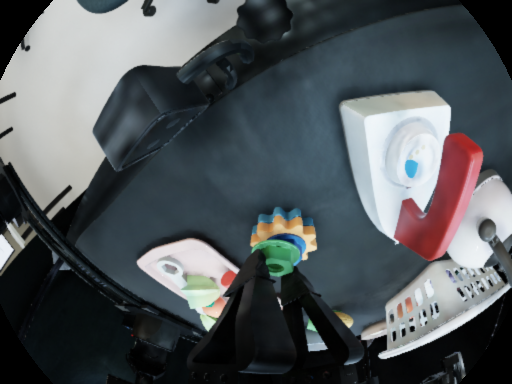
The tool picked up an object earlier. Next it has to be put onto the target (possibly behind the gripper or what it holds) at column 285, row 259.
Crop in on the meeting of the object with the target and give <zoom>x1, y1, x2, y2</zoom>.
<zoom>210, 200, 310, 300</zoom>
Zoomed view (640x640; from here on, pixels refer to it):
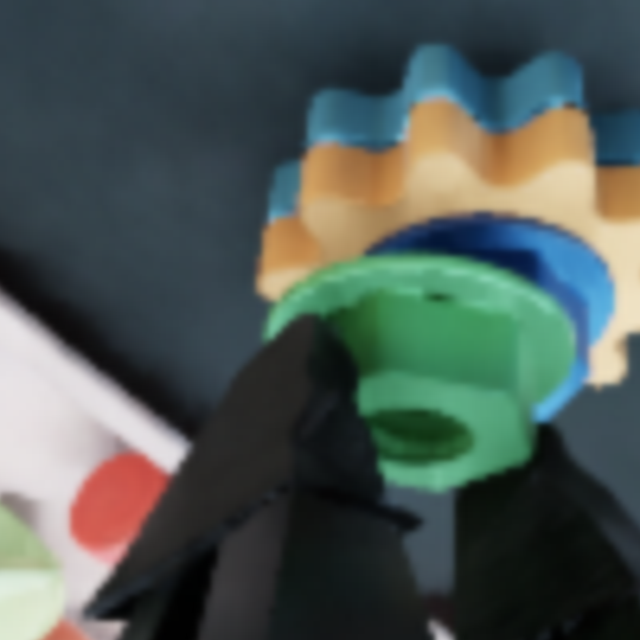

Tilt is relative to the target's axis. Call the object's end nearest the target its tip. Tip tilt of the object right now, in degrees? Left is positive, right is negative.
-3°

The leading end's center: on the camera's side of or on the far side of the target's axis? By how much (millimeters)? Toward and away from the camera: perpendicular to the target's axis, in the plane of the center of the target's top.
Camera's side, 11 mm

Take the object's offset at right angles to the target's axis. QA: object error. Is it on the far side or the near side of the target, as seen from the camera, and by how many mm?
Near side, 11 mm
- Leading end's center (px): (420,340)
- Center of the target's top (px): (480,382)
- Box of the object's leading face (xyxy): [267, 250, 575, 414]
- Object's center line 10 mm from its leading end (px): (414,418)
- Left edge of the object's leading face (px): (268,332)
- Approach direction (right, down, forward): [0.09, -0.58, 0.81]
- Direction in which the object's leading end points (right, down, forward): [0.13, -0.64, 0.76]
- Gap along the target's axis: 2 mm
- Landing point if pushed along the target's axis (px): (421,329)
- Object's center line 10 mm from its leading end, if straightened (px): (418,414)
